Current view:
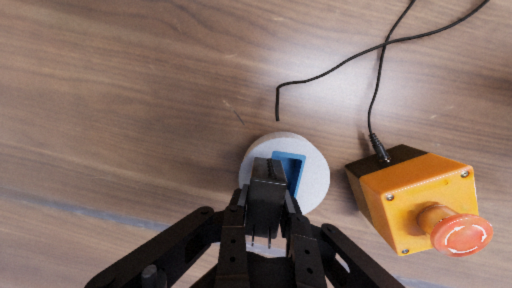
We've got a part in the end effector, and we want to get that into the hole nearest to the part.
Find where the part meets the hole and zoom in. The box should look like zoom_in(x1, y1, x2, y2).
zoom_in(220, 120, 350, 250)
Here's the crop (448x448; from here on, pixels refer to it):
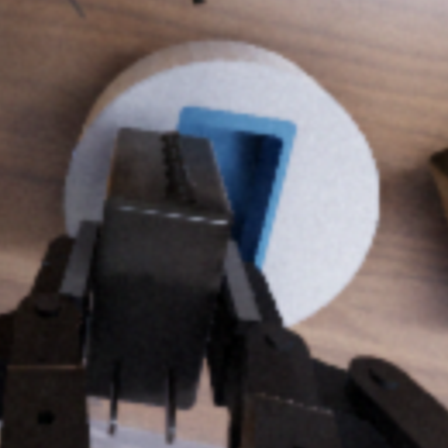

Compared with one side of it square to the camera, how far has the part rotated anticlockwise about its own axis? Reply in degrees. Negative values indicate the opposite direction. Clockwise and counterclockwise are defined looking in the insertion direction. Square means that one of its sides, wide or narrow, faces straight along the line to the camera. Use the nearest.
-8

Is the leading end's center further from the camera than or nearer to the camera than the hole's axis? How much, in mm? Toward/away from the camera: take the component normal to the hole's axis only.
Nearer, 4.8 mm

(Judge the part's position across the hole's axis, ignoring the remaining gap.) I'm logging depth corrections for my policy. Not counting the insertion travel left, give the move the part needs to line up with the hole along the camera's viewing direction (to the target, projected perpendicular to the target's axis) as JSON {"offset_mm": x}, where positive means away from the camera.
{"offset_mm": 4.8}
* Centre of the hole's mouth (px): [218, 212]
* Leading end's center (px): [152, 212]
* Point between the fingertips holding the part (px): [152, 272]
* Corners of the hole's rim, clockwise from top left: [187, 122], [285, 137], [246, 295], [158, 281]
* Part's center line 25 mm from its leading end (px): [152, 260]
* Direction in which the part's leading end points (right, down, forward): [0.05, -0.29, 0.96]
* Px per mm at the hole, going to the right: 3.1
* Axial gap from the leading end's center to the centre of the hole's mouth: 4.5 mm
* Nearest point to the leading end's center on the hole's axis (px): [220, 220]
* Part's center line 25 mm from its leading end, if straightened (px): [151, 259]
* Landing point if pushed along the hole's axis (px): [152, 204]
